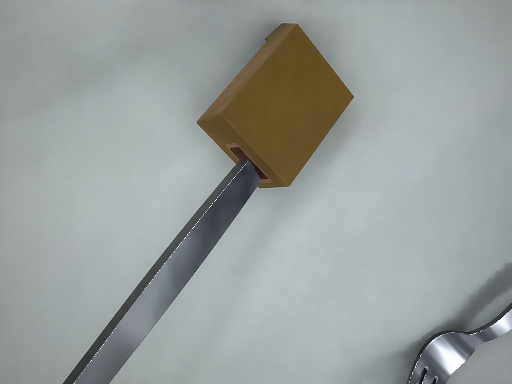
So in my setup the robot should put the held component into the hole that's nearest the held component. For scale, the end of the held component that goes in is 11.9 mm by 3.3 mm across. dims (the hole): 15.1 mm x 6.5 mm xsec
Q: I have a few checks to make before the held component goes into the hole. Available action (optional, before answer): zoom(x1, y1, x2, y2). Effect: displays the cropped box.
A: zoom(150, 80, 360, 290)
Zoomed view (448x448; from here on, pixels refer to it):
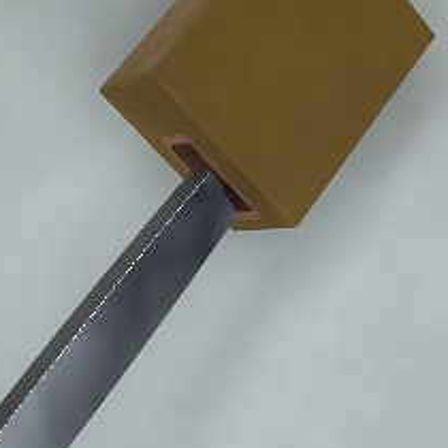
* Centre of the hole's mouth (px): (210, 178)
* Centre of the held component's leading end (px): (217, 190)
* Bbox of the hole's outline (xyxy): [168, 141, 253, 212]
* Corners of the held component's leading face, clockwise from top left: (194, 164), (211, 168), (238, 215), (222, 210)
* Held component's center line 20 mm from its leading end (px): (134, 297)
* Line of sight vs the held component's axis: 67 degrees
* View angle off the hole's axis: 67 degrees
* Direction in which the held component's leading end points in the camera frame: [0.56, -0.74, 0.37]
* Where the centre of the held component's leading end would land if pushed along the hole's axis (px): (237, 164)
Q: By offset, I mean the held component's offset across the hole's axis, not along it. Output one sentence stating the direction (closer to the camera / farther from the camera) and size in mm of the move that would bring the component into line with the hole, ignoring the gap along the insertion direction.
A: Move it 10 mm farther from the camera.
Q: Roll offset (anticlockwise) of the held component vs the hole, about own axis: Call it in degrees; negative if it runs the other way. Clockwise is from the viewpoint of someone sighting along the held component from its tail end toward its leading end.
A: -24
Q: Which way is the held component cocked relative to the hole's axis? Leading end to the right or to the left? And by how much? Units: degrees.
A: 0 degrees
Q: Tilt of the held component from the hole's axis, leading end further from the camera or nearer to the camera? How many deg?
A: 1 degree further
